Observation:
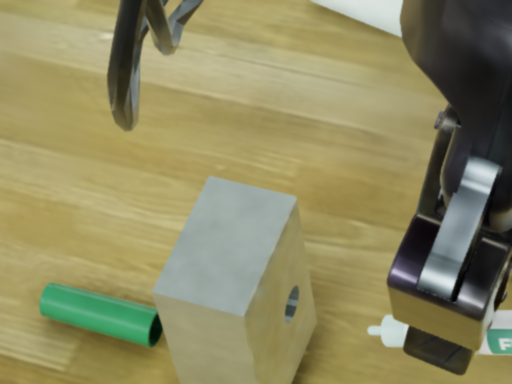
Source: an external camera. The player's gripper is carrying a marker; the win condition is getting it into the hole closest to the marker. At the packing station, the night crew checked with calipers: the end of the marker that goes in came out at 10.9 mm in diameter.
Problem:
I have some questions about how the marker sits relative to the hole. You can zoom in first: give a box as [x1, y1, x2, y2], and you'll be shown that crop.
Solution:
[240, 204, 420, 384]
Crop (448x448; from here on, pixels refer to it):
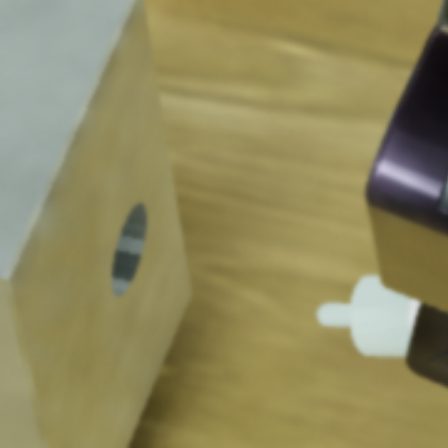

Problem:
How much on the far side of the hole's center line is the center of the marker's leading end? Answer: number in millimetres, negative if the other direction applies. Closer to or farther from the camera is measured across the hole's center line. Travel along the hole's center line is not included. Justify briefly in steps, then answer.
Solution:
Leading end at (318, 314), hole at (129, 249)
Gap along the axis ≈ 28.1 mm
Pushed straight in, it lands at (127, 264)
Its miss has a component of 1.6 px away from the camera
Scale that way ≈ 1.94 px/mm
Offset = 1.6 / 1.94 = 0.8 mm
Final answer: 0.8

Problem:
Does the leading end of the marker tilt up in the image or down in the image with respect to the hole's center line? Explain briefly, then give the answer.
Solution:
Leading end at (318, 314)
10 mm back along its center line: (383, 315)
If it were straight, that would be at (388, 333)
The difference has a component of 15.3 px up in the image
At about 7.37 px/mm, that's 15.3 / 7.37 = 2.1 mm
Its tail end leans asin(2.1 / 10) = 12° that way, so its leading end points down in the image
Final answer: Down

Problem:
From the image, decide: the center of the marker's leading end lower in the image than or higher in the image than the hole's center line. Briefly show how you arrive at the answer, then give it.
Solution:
Leading end at (318, 314), hole at (129, 249)
Gap along the axis ≈ 28.1 mm
Pushed straight in, it lands at (127, 264)
Its miss has a component of 14.7 px down in the image
Scale that way ≈ 7.2 px/mm
Offset = 14.7 / 7.2 = 2.0 mm
Final answer: Lower

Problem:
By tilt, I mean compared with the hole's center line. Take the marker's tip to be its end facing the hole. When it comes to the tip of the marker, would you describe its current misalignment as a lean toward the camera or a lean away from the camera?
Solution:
Away

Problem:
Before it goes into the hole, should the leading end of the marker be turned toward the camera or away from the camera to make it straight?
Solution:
toward
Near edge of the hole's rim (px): (116, 246)
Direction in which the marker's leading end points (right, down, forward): [-0.84, 0.03, 0.55]
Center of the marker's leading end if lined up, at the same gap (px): (320, 299)
